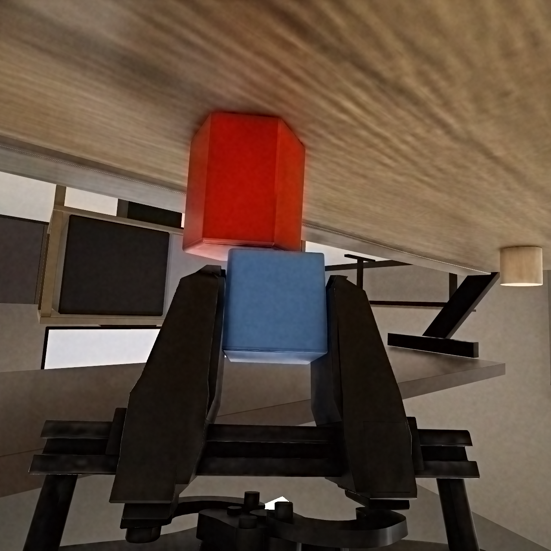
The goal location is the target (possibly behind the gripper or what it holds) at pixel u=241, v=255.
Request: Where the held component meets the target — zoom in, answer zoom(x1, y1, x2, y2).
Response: zoom(160, 110, 470, 420)
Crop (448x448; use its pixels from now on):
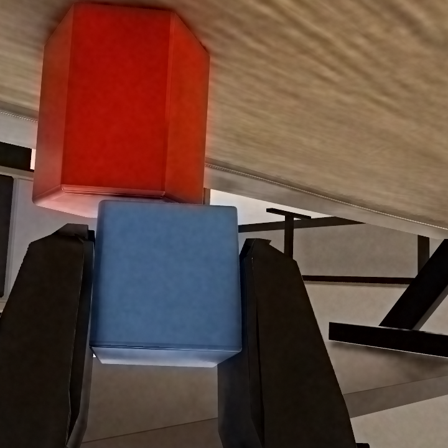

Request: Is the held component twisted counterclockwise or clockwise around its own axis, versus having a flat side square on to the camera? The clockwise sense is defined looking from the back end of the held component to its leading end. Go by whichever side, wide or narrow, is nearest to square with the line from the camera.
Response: Clockwise

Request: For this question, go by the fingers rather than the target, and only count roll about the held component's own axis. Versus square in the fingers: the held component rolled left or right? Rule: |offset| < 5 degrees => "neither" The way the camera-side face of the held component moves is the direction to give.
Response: neither

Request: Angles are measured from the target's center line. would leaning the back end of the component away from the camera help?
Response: yes

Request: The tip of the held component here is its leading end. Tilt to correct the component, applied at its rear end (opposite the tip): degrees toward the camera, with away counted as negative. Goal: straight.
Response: -16°

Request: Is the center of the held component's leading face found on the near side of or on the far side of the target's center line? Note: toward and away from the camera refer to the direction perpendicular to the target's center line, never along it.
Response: Near side

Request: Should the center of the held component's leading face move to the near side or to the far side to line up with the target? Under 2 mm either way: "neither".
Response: Far side
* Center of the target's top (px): x=118, y=210
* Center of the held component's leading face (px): x=164, y=229
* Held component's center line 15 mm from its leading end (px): x=161, y=293
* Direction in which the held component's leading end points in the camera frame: [0.03, -0.93, 0.36]
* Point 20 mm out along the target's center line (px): x=113, y=291
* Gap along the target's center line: 5.2 mm
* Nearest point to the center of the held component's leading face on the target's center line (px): x=116, y=230
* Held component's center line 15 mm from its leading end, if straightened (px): x=160, y=295
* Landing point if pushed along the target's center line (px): x=165, y=207
